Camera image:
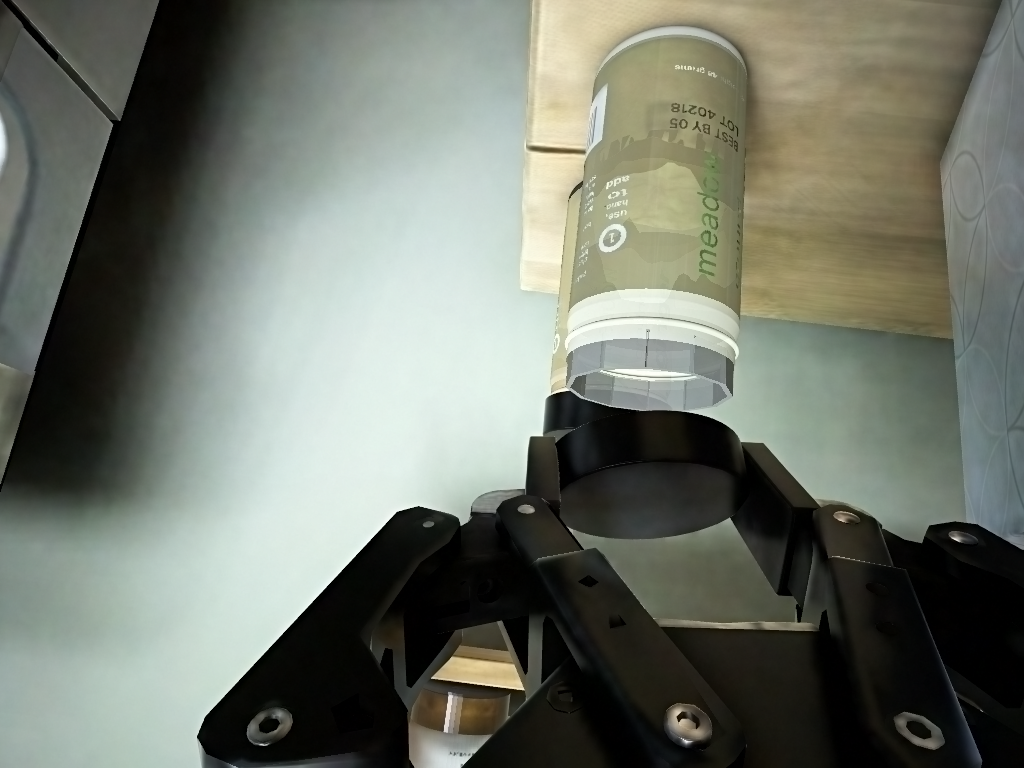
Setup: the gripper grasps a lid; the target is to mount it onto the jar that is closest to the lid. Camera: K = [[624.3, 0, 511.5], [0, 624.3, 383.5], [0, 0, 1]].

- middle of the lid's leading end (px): (641, 459)
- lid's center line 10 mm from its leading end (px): (646, 494)
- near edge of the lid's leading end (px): (639, 409)
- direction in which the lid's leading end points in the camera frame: [0.01, -0.82, 0.57]
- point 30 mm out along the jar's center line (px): (639, 502)
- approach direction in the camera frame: [0.12, -0.96, 0.26]
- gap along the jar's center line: 19 mm
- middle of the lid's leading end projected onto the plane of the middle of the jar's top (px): (646, 392)
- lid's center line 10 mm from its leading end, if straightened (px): (639, 497)
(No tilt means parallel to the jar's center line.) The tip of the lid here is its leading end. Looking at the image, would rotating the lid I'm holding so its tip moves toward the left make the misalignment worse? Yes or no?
Yes
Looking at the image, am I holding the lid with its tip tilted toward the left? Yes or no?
Yes
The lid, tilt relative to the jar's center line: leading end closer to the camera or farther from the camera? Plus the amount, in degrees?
18° farther
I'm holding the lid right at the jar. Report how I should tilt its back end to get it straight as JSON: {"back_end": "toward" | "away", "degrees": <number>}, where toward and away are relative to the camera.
{"back_end": "away", "degrees": 18}
